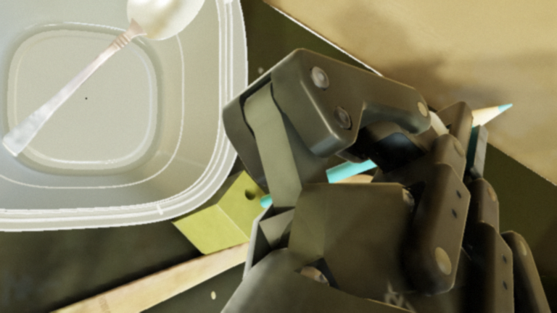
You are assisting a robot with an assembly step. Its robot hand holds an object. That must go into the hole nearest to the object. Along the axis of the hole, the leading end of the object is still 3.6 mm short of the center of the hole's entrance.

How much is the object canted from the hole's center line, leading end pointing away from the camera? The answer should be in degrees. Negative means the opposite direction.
1
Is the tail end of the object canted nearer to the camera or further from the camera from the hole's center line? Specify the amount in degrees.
1° nearer
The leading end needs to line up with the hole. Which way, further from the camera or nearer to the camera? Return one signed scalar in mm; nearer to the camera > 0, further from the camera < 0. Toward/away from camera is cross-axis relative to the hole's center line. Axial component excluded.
4.4
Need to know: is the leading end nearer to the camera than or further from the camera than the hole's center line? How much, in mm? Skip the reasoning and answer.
4.4 mm further
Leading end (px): [263, 202]
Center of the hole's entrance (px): [250, 193]
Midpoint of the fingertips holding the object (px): [451, 126]
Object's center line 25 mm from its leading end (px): [290, 192]
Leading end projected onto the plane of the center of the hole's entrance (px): [260, 203]
